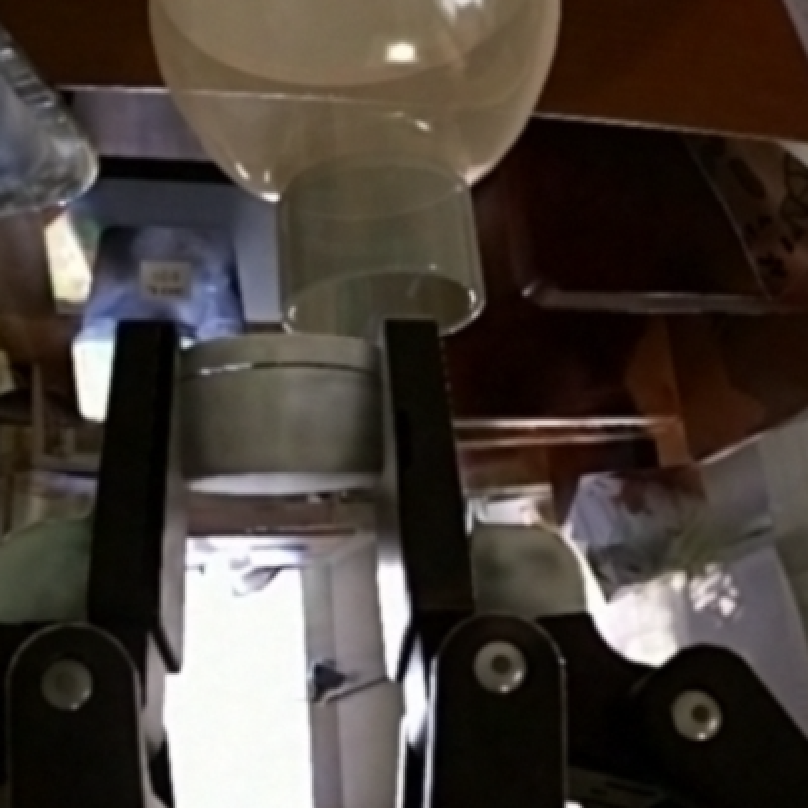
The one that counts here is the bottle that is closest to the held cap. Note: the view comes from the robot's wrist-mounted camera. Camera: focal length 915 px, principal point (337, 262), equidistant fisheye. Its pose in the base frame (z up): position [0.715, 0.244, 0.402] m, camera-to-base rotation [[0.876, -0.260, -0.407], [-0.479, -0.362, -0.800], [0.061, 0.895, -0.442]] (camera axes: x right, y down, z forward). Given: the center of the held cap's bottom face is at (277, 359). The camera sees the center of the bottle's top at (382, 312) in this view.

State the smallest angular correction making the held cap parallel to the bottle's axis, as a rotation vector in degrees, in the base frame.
[-5, 4, 0]
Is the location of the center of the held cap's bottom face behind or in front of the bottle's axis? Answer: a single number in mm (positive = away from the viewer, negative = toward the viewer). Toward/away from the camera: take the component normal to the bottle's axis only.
-1.1
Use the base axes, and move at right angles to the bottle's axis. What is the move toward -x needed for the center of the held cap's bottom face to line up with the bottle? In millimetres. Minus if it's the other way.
-11.3
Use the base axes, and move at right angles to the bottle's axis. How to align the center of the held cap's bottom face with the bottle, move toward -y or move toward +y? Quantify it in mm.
7.2 mm -y
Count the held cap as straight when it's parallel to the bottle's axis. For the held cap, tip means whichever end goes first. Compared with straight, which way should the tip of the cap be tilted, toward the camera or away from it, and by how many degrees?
Away from the camera, 6°
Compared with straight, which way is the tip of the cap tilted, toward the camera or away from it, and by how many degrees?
Toward the camera, 6°
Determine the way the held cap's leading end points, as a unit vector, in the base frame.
[0.07, 0.09, -0.99]
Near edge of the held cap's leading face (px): (268, 330)
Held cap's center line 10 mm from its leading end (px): (280, 440)
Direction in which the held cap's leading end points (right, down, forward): [-0.04, -0.94, 0.34]
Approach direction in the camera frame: [-0.06, -0.90, 0.44]
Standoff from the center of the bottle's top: 5.9 mm
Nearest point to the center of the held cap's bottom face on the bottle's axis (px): (386, 356)
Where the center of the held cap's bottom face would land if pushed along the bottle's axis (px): (276, 315)
